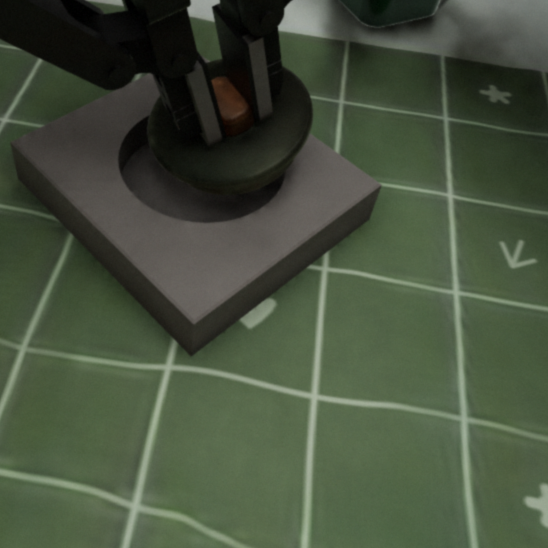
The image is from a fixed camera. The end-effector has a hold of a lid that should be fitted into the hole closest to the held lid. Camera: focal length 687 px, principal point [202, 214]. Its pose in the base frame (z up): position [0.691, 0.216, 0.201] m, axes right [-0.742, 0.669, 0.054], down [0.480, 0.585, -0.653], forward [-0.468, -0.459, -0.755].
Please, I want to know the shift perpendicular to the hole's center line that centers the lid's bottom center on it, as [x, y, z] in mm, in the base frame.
[9.7, -6.0, 0.0]
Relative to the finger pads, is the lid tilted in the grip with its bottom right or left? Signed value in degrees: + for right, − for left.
0
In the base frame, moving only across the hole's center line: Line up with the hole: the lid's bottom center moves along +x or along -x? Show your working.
Move right ≈ -11.0 mm, along [-0.68, 0.73, 0.00]
Move farther from the camera ≈ -3.0 mm, along [-0.73, -0.68, 0.00]
x: -11.0 × -0.68 + -3.0 × -0.73 = 9.7 mm
Answer: +x
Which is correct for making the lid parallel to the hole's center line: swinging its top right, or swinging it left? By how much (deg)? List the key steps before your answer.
Bottom at [234, 141]
20 mm back along its center line: [225, 104]
If it were straight, that would be at [239, 98]
The difference has a component of 13.8 px left
At about 2.9 px/mm, that's 13.8 / 2.9 = 4.8 mm
Its top leans asin(4.8 / 20) = 14° that way, so its bottom points right
Answer: 14° right
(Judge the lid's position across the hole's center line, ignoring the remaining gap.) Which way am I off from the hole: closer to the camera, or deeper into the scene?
Deeper into the scene.
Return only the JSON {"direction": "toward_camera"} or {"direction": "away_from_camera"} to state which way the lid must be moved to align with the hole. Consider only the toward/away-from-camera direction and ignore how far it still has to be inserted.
{"direction": "toward_camera"}
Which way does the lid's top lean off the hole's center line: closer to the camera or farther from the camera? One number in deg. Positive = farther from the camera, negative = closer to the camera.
-8
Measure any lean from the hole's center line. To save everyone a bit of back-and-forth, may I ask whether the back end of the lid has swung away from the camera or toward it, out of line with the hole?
Toward
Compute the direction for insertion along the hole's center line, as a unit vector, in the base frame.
[0.00, 0.00, -1.00]
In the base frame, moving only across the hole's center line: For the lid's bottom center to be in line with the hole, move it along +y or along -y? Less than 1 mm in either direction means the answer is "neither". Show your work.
Move right ≈ -11.0 mm, along [-0.68, 0.73, 0.00]
Move farther from the camera ≈ -3.0 mm, along [-0.73, -0.68, 0.00]
y: -11.0 × 0.73 + -3.0 × -0.68 = -6.0 mm
Answer: -y
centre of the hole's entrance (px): [202, 158]
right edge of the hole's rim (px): [286, 166]
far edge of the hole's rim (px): [209, 104]
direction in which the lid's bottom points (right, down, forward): [0.20, 0.55, 0.81]
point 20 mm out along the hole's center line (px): [205, 117]
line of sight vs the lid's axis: 41°
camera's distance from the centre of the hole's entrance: 25.8 cm
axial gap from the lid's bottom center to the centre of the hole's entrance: 7.6 mm
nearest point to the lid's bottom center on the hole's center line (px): [203, 143]
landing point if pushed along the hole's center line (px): [232, 155]
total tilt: 16°
